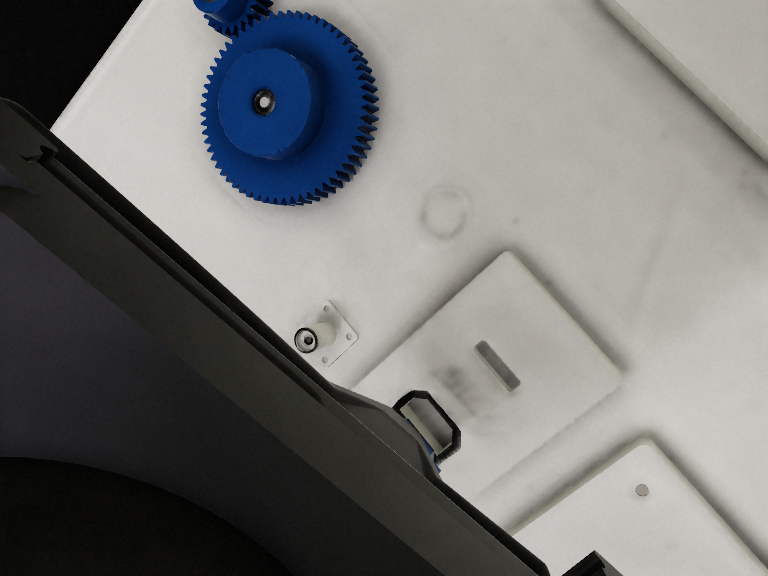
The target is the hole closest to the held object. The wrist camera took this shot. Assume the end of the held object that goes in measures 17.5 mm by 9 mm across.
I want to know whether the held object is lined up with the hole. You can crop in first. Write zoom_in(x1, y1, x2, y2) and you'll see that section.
zoom_in(340, 340, 490, 490)
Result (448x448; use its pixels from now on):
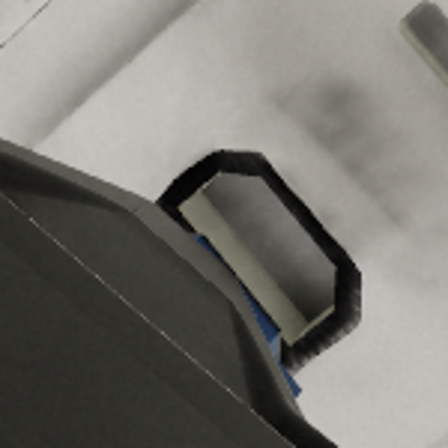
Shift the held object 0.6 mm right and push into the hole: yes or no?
No. That move goes the wrong way. Swing the held object's tail end 3.8 deg left and 4.8 deg down in the image, pivoting on its leading end. Move the held object 0.6 mm left. Then guide it straight in.
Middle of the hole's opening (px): x=264, y=250
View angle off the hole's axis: 22.9 deg
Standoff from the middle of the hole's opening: 20.7 mm
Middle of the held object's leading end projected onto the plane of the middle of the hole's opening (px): x=269, y=252
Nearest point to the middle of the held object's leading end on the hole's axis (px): x=202, y=309
